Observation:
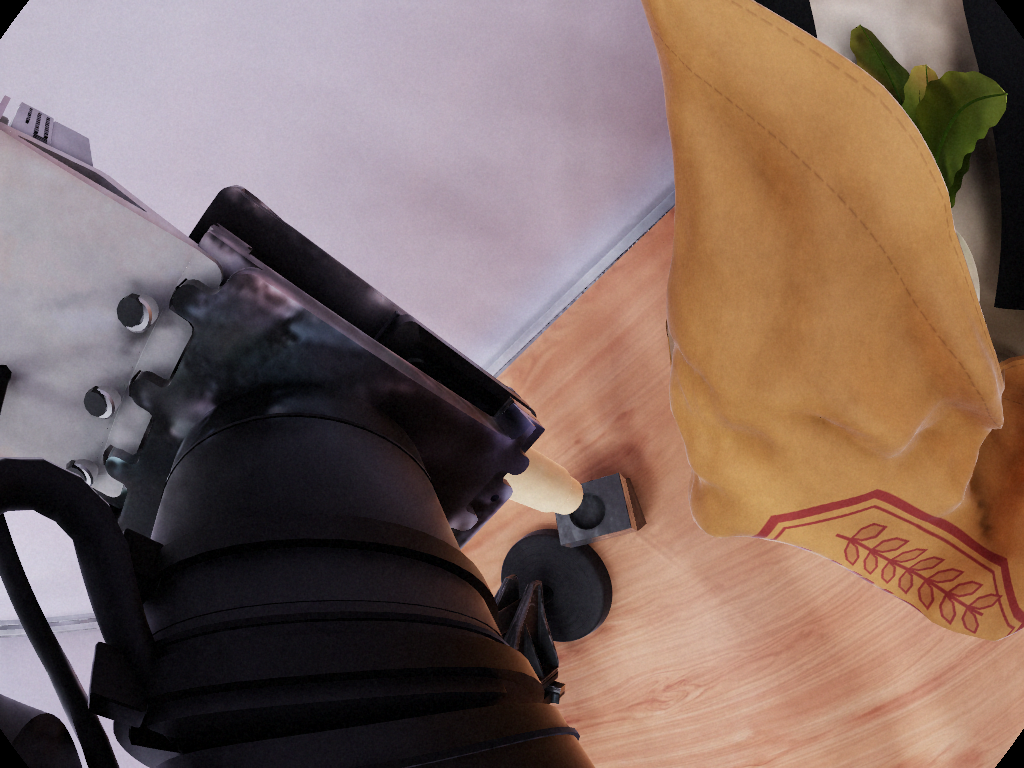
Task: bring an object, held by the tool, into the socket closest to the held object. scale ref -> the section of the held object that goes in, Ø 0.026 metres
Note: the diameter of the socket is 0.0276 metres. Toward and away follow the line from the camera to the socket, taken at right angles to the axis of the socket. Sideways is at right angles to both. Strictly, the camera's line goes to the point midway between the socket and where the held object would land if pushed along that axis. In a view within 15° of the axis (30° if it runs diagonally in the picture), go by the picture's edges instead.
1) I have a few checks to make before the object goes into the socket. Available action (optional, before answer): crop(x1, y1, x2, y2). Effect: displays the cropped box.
crop(510, 440, 660, 590)
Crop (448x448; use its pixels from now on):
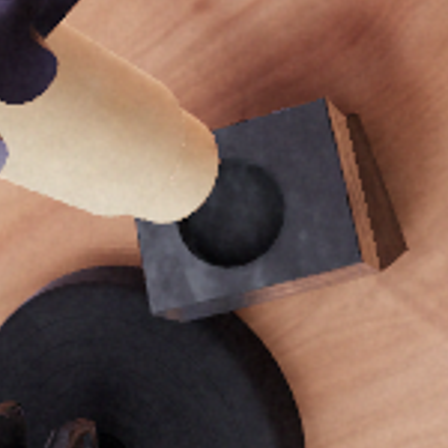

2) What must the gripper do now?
Swing the object's tail end 13° towards the camera, pivoting on its leading end. Move the object 2 mm down in the image and 7 mm towards the camera. Then guide it straight in.

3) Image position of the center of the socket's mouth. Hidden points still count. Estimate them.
x=230, y=212

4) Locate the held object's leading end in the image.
x=171, y=169

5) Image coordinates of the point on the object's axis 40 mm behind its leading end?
x=69, y=119

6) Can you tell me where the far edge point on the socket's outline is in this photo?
x=184, y=187

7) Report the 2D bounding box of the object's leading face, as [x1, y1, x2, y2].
[124, 116, 220, 223]

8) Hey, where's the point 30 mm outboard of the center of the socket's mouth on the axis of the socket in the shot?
x=193, y=192

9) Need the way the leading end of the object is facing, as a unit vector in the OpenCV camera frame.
[0.61, 0.45, 0.66]

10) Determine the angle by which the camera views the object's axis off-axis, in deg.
35°

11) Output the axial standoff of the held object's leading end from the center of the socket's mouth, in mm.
32 mm

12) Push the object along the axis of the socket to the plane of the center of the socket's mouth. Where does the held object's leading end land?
x=212, y=192
